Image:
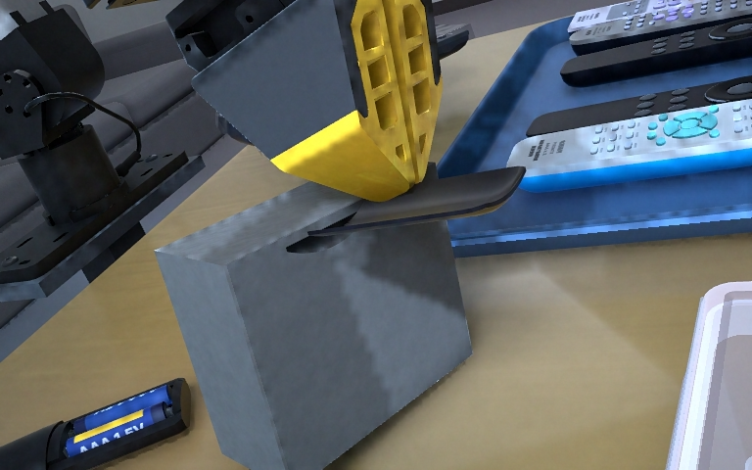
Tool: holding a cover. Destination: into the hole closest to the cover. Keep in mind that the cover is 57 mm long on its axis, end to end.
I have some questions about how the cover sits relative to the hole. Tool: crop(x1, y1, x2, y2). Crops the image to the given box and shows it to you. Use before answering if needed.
crop(160, 0, 560, 400)
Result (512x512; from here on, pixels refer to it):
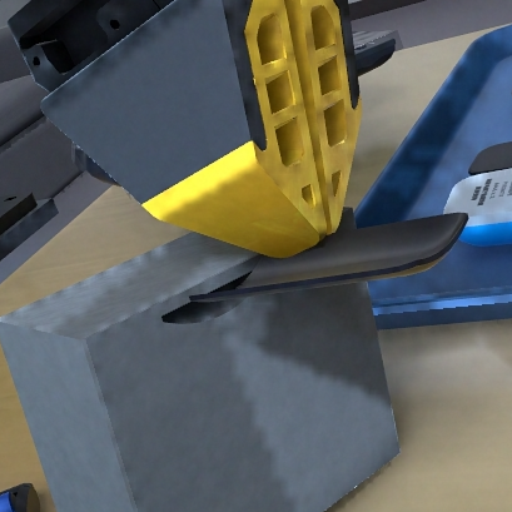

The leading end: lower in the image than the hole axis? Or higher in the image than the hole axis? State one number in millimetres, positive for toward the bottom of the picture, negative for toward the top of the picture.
-5.4

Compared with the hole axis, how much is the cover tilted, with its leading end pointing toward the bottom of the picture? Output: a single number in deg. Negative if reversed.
13

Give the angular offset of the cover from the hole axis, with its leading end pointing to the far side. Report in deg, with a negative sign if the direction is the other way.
-11

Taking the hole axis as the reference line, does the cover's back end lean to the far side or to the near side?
far side

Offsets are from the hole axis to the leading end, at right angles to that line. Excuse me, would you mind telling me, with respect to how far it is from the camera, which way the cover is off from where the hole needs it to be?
Too near the camera

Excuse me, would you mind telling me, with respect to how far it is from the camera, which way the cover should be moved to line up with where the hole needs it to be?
Farther from the camera

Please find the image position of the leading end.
[233, 280]

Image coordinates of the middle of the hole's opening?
[221, 300]

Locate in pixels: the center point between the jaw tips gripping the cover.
[312, 244]

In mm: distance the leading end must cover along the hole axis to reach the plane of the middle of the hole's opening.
5.7 mm

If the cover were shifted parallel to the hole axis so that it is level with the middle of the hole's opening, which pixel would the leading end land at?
[218, 278]

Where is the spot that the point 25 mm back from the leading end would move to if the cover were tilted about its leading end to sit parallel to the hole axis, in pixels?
[306, 288]

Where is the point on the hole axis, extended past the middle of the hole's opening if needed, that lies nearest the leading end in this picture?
[236, 302]
